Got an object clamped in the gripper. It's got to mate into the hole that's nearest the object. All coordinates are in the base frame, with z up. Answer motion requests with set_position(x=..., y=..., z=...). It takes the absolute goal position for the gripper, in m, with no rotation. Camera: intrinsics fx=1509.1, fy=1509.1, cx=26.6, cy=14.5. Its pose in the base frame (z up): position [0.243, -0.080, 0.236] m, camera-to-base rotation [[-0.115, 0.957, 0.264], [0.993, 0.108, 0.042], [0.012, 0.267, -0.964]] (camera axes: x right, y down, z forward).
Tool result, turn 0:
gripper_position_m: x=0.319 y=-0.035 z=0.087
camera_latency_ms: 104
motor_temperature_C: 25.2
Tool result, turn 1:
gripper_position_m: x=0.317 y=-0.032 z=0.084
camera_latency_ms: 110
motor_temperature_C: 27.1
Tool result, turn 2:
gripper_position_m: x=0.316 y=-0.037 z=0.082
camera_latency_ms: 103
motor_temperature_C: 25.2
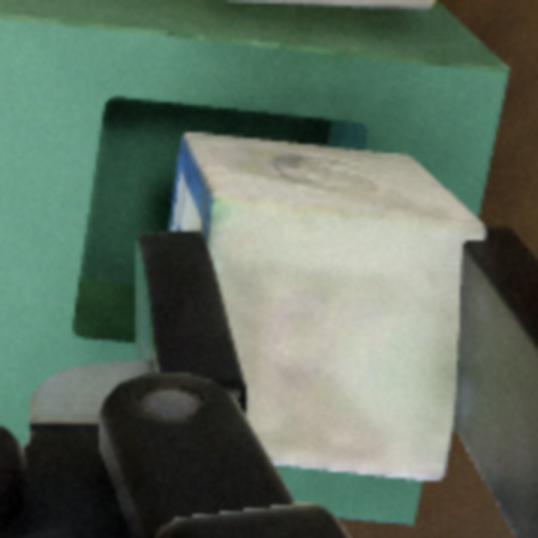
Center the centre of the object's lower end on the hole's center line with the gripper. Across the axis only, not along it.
set_position(x=0.318, y=-0.044, z=0.082)
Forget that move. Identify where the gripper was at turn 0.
x=0.319 y=-0.035 z=0.087
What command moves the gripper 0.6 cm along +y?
set_position(x=0.316, y=-0.031, z=0.082)
